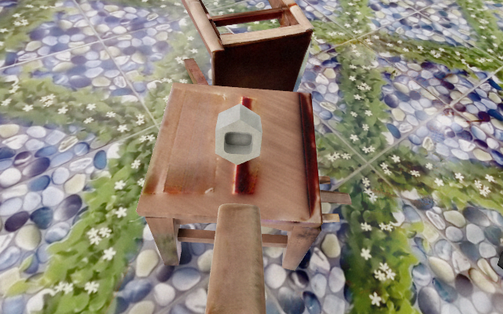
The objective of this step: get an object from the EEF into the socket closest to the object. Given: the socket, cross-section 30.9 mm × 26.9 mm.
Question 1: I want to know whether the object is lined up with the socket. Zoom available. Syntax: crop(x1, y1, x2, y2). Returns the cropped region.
crop(70, 54, 330, 314)
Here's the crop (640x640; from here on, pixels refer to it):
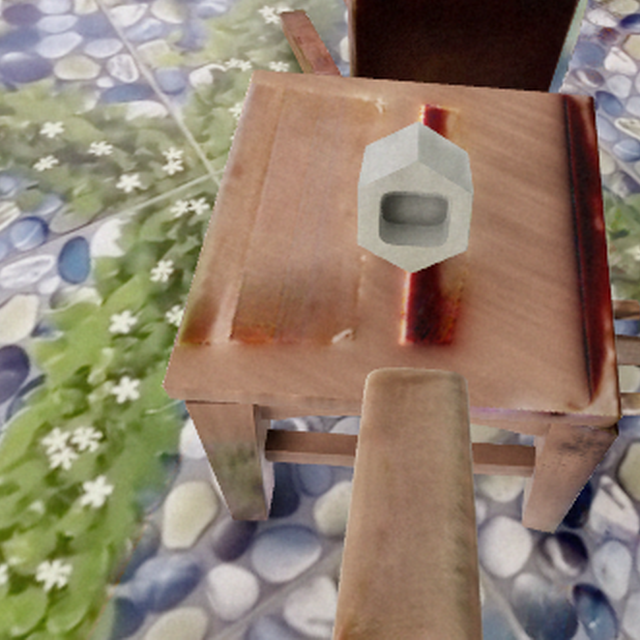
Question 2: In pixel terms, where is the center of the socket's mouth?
(414, 219)
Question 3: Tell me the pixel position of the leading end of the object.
(416, 395)
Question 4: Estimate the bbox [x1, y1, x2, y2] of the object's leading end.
[370, 363, 464, 424]
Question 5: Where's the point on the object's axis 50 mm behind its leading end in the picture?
(410, 547)
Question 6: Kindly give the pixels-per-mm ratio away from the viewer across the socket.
2.0
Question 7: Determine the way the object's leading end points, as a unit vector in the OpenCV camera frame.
[-0.02, -0.52, 0.85]
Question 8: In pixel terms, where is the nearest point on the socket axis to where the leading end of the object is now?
(410, 391)
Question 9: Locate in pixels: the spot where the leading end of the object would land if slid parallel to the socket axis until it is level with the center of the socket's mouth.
(418, 223)
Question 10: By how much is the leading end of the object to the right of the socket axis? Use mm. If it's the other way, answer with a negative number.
1.7
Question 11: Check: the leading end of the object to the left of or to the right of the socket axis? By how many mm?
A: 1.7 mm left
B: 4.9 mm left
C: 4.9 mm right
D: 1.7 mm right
D
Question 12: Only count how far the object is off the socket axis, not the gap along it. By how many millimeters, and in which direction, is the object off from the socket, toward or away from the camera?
1.6 mm away from the camera
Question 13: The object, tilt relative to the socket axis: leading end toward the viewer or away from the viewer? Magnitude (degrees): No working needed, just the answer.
0°
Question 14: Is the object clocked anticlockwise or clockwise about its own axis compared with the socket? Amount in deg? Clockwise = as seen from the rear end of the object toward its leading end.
0°
